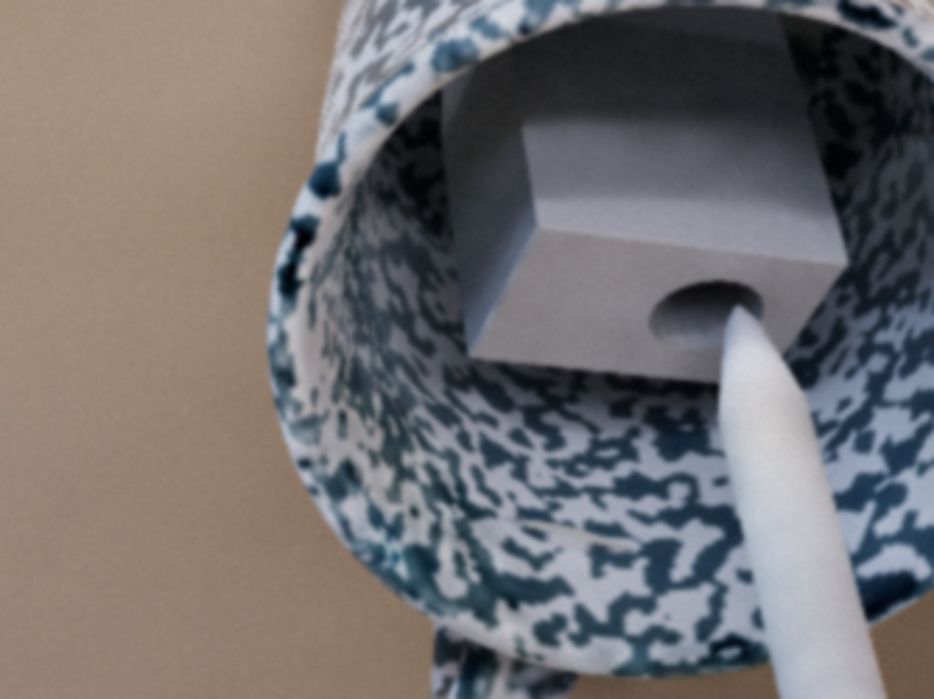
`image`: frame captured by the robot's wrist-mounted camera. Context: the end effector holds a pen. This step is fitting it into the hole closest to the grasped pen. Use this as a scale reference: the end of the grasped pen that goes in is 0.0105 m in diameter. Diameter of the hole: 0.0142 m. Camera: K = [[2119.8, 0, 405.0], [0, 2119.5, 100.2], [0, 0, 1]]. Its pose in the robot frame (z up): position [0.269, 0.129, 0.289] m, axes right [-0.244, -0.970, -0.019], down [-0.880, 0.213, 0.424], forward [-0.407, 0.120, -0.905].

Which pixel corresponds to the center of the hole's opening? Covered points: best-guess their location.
[706, 315]
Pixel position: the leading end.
[737, 309]
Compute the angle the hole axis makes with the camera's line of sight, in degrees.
55 degrees
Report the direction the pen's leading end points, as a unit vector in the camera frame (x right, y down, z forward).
[-0.07, -0.68, 0.73]
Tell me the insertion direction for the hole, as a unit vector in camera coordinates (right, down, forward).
[-0.08, -0.74, 0.66]
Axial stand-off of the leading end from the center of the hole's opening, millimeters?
1.1 mm
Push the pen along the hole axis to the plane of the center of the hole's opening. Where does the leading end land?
[736, 301]
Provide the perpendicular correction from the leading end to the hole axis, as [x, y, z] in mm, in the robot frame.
[-1.5, 3.9, -0.7]
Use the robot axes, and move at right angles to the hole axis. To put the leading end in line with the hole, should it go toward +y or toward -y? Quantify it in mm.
+y, 3.9 mm
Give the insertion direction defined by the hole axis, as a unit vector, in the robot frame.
[0.40, 0.00, -0.91]
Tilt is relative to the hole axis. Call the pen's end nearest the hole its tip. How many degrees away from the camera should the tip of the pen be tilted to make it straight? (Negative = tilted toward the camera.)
-6°
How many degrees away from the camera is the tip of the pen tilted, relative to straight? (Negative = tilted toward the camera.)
6°
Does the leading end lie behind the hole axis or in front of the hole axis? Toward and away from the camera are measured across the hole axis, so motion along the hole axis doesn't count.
in front
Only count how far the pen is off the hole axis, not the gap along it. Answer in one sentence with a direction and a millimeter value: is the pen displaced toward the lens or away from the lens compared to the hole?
It is displaced 1.6 mm toward the lens.
